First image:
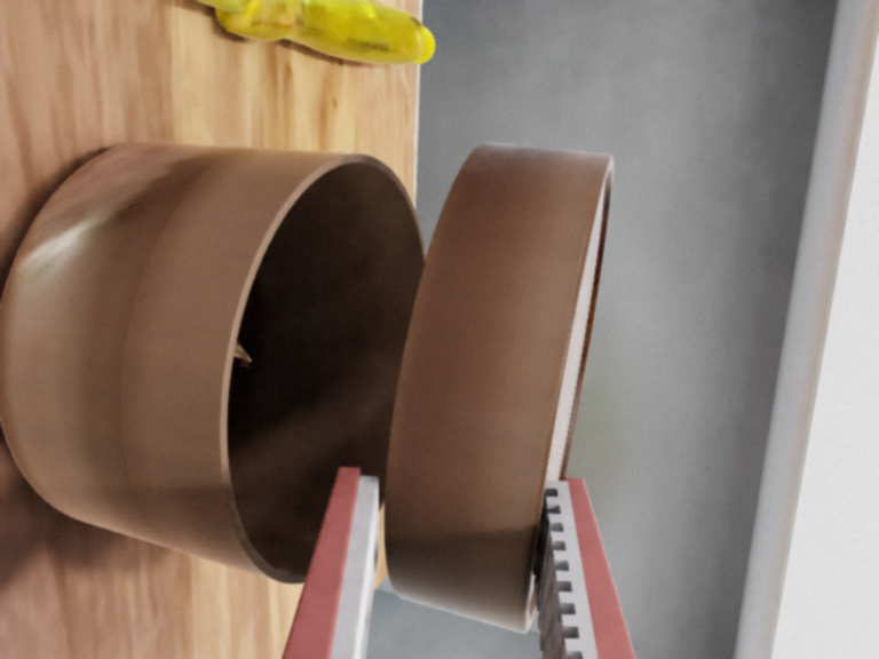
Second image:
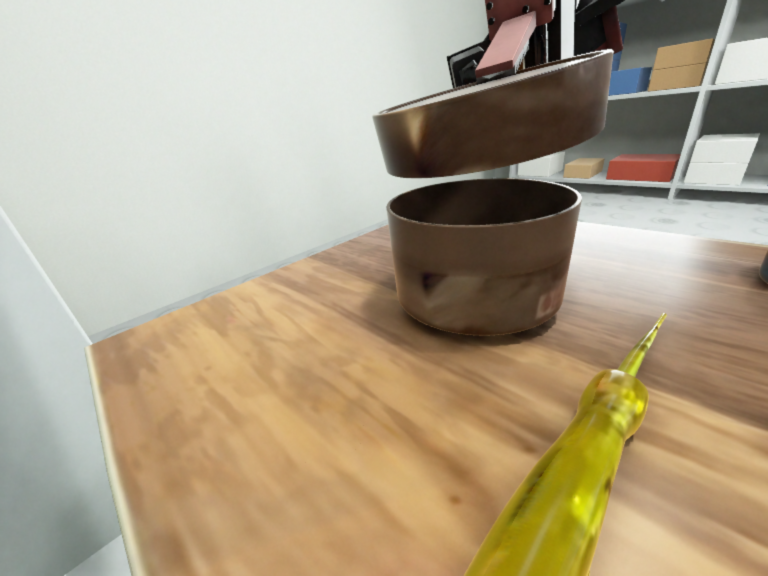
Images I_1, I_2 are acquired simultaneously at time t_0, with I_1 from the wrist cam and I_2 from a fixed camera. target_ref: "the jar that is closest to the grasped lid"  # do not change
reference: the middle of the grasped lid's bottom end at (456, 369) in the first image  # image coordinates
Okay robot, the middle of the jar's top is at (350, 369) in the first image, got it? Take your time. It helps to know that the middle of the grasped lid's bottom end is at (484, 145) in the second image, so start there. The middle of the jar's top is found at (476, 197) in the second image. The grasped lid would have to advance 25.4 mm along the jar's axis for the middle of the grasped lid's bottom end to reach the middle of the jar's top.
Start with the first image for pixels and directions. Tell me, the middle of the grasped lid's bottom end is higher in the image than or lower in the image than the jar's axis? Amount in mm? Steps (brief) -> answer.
Leading end at (456, 369), jar at (350, 369)
Gap along the axis ≈ 25.4 mm
Pushed straight on, it lands at (352, 352)
Its miss has a component of 17.0 px up in the image
Scale that way ≈ 4.38 px/mm
Offset = 17.0 / 4.38 = 3.9 mm
Final answer: higher, 3.9 mm
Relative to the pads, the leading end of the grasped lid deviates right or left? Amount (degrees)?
left, 76°
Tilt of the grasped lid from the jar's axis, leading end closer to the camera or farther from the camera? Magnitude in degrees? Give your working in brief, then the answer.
If it were straight, the grasped lid would be seen about 71° from end-on
It's seen about 79° from end-on
Its tail end leans 79 - 71 = 8° farther from the camera, so its leading end points closer to the camera
Final answer: closer, 8°
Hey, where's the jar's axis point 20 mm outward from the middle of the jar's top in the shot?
(431, 383)
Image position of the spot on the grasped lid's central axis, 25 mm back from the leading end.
(570, 390)
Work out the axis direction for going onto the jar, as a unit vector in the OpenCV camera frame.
[-0.93, -0.14, 0.34]
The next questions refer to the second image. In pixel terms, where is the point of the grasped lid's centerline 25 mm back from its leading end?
(479, 86)
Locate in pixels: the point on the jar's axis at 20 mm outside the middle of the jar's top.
(477, 156)
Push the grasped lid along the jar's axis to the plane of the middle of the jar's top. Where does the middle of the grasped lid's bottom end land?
(482, 198)
